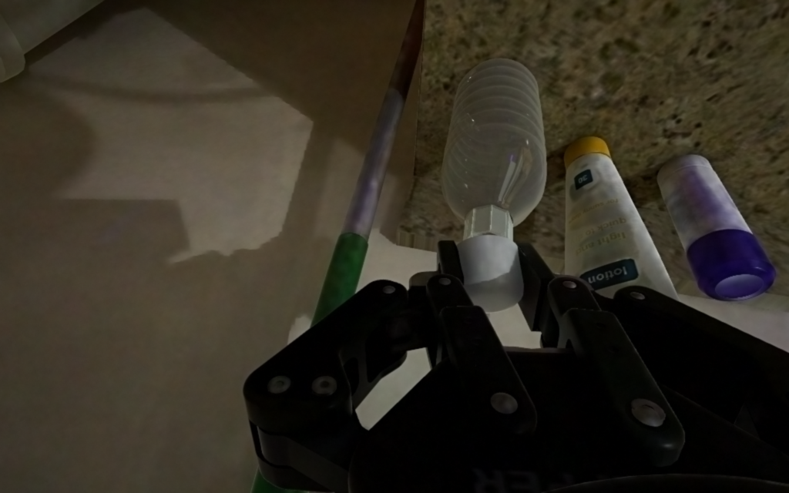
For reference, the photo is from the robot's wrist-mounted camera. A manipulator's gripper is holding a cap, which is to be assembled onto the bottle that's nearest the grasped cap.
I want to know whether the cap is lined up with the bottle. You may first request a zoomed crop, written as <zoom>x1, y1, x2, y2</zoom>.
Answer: <zoom>400, 190, 580, 370</zoom>
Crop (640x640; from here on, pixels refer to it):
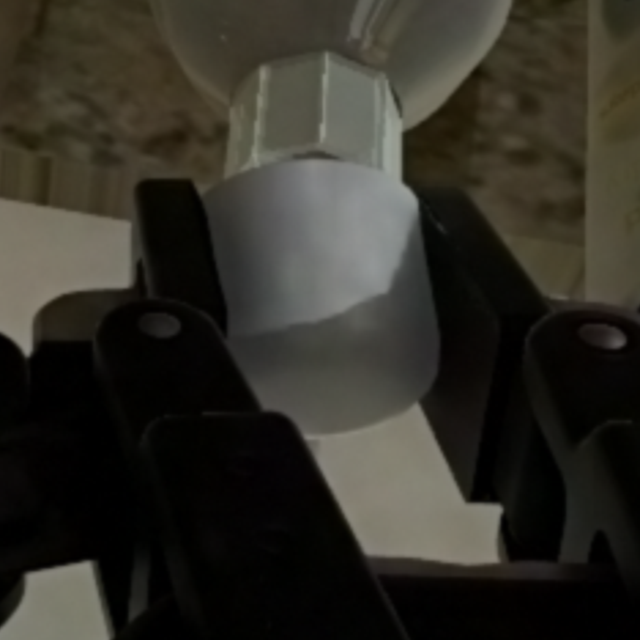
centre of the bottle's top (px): (310, 205)
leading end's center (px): (299, 227)
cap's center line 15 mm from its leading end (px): (312, 335)
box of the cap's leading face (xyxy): [180, 156, 421, 289]
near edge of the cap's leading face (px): (307, 156)
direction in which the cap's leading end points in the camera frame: [0.04, -0.82, 0.58]
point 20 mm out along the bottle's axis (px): (302, 321)
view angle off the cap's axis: 56°
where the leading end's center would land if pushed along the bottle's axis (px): (305, 149)

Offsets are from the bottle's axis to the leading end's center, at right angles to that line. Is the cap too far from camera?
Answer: No

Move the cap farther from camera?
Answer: Yes

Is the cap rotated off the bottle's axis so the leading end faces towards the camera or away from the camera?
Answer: towards

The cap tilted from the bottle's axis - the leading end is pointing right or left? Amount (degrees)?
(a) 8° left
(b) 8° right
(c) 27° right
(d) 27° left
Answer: a

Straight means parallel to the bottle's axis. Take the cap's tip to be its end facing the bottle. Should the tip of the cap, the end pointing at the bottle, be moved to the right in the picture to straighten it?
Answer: Yes
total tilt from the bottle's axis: 12°
